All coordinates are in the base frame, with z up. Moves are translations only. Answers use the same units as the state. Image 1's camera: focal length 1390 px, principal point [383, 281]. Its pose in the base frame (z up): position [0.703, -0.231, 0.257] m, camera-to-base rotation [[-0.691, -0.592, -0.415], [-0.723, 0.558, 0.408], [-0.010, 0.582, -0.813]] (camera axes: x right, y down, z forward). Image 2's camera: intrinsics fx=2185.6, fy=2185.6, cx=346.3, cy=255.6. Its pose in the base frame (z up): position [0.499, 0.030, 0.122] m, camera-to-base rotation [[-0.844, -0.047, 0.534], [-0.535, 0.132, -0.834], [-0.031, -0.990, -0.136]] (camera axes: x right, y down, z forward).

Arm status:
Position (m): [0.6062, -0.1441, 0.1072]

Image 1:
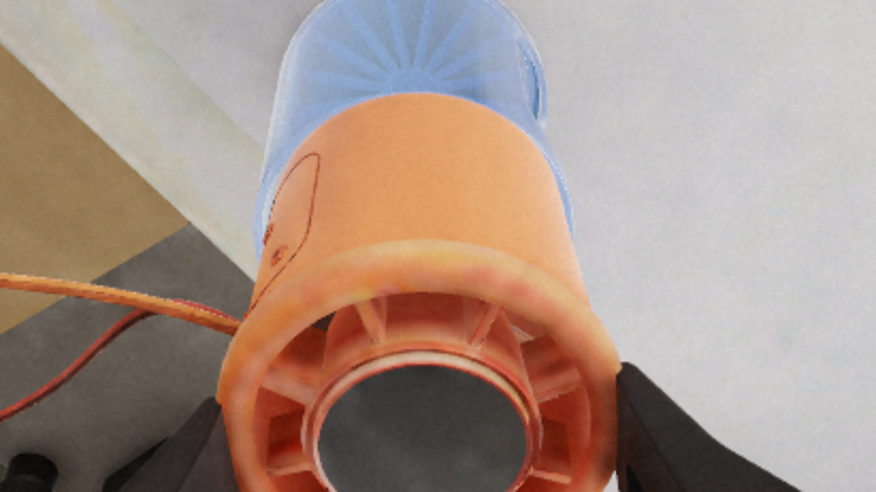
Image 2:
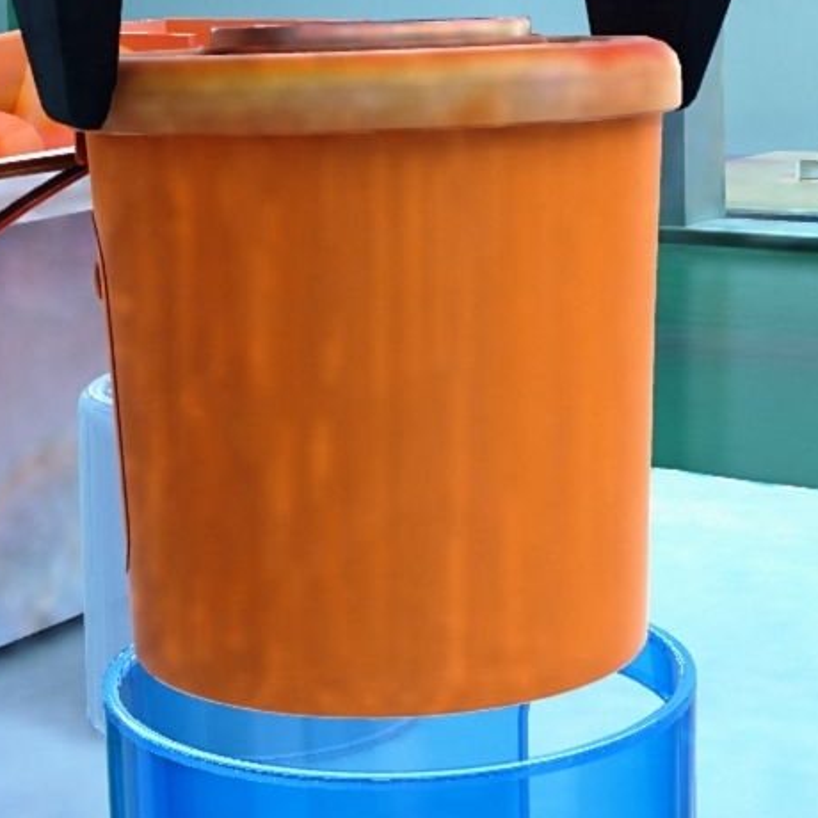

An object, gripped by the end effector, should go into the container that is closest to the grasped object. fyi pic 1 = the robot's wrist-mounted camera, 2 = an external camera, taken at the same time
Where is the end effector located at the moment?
[0.6062, -0.1441, 0.1072]
